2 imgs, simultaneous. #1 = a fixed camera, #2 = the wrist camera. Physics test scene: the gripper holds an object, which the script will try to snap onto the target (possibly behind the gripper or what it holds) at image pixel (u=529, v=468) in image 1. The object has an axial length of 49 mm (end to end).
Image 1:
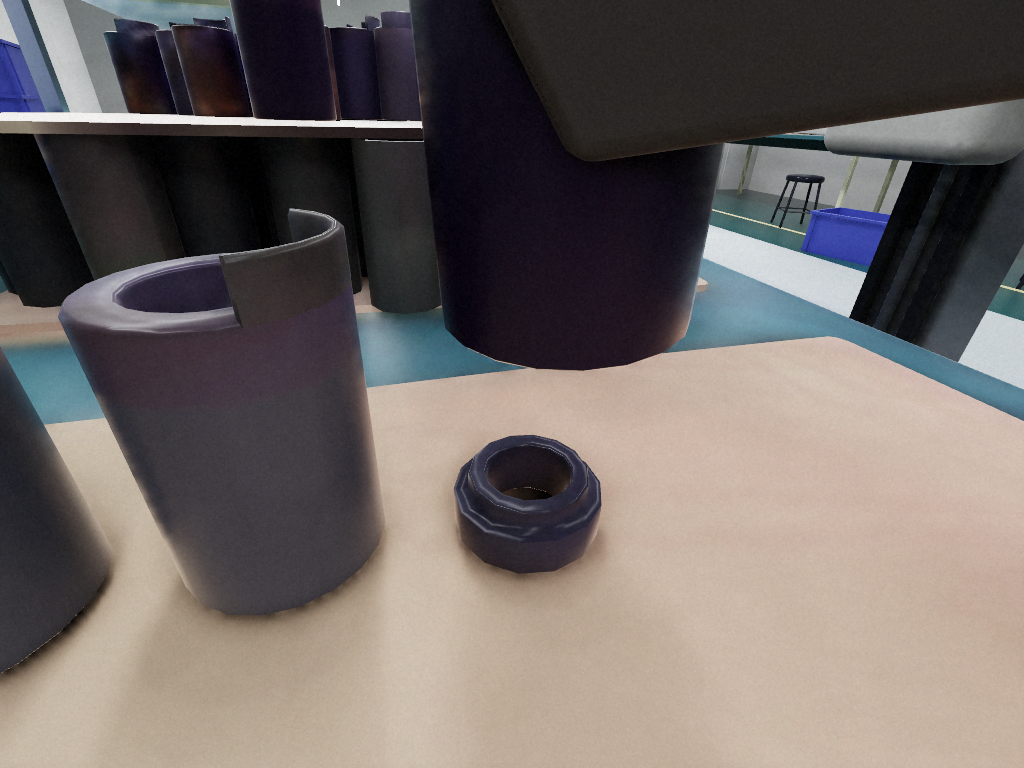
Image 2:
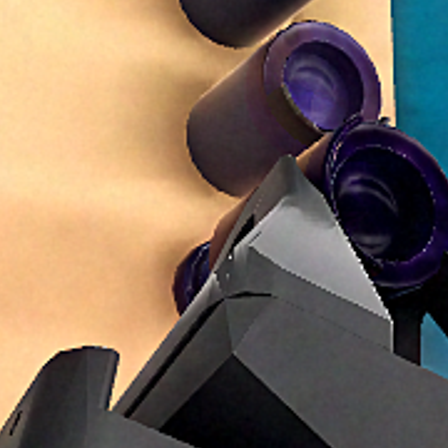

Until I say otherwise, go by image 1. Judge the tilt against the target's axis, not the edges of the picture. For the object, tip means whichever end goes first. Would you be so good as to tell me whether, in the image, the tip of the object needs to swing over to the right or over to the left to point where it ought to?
It needs to swing 2° over to the left.

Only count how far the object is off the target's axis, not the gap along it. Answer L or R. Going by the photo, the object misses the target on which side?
R

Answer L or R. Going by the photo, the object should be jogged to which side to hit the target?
L

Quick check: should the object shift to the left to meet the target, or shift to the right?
It should shift to the left.

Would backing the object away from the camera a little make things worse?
No

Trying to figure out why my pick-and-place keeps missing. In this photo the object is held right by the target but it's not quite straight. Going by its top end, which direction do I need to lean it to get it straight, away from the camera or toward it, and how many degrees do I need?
Away from the camera, 3°
